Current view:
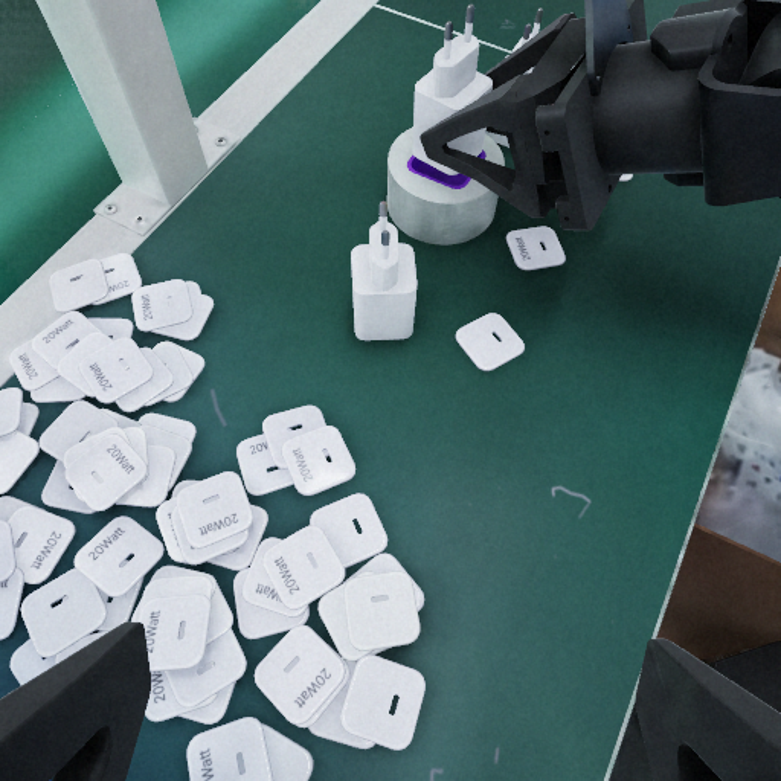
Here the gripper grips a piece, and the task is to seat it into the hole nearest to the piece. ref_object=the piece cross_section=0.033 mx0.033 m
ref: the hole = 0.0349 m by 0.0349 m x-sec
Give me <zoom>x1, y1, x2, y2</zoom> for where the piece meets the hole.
<zoom>280, 0, 550, 270</zoom>
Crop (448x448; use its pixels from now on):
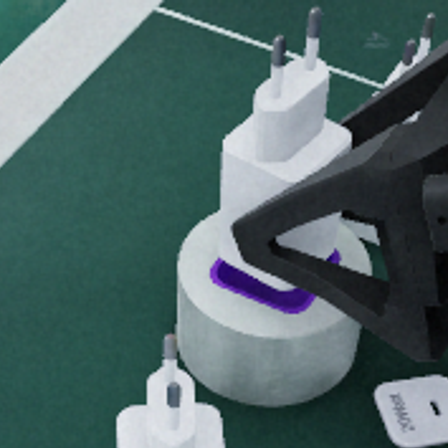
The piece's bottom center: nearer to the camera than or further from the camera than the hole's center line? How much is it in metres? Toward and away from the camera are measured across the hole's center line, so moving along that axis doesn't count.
0.0004 m nearer
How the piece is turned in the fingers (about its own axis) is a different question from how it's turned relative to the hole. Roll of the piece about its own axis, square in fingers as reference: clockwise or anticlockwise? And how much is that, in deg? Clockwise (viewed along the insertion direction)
9° clockwise
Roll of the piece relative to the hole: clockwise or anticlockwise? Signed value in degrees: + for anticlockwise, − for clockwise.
-10
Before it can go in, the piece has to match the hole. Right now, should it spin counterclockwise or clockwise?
counterclockwise
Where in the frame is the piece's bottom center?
[277, 250]
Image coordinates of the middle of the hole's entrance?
[275, 265]
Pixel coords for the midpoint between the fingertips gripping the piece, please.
[261, 212]
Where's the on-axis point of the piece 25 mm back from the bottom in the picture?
[282, 189]
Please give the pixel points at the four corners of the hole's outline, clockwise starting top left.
[253, 219], [339, 252], [297, 313], [209, 278]
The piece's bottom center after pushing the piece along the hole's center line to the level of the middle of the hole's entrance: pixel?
[275, 266]
